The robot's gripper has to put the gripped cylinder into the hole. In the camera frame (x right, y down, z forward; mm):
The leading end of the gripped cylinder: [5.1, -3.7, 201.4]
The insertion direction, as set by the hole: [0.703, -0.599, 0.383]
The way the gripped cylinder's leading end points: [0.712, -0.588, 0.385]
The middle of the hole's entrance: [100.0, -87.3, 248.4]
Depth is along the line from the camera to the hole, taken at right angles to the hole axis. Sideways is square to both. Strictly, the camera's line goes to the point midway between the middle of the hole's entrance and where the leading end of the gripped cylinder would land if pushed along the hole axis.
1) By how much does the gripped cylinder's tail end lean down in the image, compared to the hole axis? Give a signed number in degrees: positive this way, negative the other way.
-1
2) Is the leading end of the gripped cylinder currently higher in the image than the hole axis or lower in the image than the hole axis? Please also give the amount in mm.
2.0 mm lower
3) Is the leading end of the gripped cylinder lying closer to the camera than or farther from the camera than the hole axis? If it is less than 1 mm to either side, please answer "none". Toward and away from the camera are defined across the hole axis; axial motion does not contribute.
Farther
